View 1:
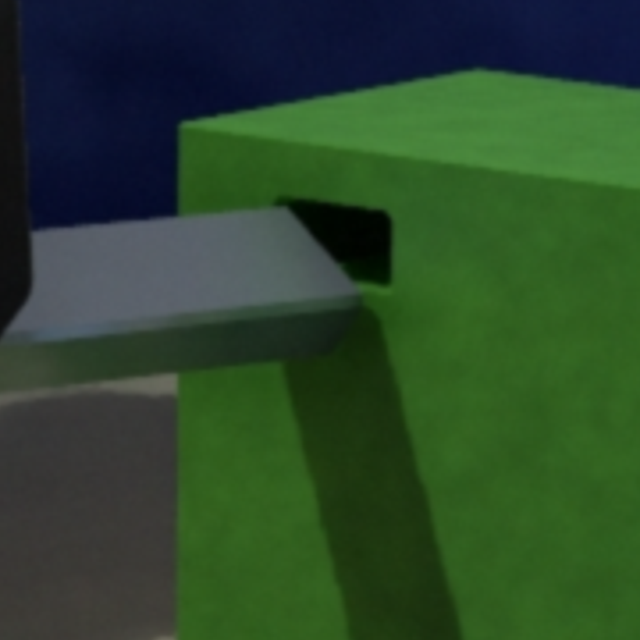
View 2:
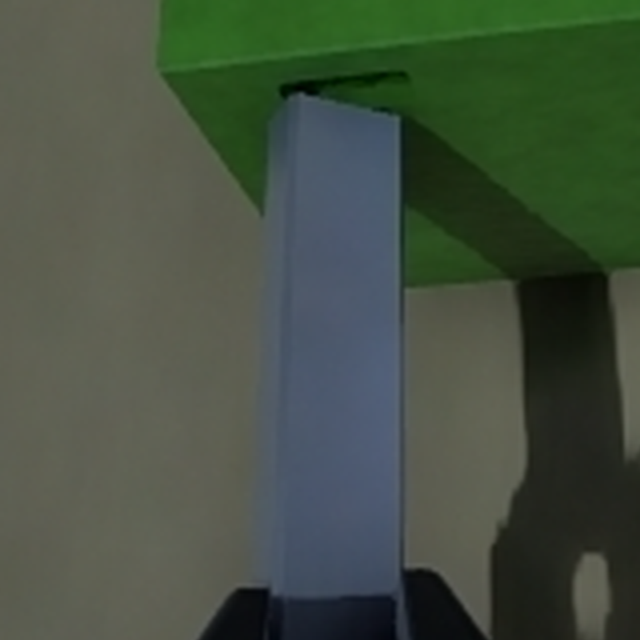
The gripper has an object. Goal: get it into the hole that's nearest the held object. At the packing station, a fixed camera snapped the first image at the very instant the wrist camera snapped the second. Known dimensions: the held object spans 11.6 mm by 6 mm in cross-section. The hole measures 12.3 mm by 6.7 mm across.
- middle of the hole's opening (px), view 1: (331, 244)
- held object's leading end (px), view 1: (306, 277)
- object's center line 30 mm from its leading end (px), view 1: (58, 304)
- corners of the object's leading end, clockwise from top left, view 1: (281, 201), (368, 299), (331, 355), (244, 256)
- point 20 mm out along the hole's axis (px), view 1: (169, 277)
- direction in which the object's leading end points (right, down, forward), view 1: [0.64, -0.08, 0.76]
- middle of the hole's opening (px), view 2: (348, 93)
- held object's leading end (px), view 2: (337, 119)
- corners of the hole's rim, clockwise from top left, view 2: (275, 84), (406, 69), (419, 103), (293, 116)
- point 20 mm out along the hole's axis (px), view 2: (349, 295)
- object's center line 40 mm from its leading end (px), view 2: (329, 534)
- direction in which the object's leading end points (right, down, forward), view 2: [0.02, -0.88, 0.47]
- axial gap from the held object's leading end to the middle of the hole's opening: 1 mm
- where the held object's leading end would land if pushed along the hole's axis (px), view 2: (337, 108)
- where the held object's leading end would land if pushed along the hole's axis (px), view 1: (315, 276)
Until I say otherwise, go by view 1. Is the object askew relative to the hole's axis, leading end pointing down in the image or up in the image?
down
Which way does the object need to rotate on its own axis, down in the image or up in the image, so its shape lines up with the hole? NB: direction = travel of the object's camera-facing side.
up
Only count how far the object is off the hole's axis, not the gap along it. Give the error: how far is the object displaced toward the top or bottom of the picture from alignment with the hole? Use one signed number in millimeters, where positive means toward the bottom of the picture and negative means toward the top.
+2 mm
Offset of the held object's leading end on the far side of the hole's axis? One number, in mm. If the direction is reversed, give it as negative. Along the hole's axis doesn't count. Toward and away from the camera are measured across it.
2
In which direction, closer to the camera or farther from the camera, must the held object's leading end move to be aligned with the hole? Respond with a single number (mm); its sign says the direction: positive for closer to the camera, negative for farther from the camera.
2
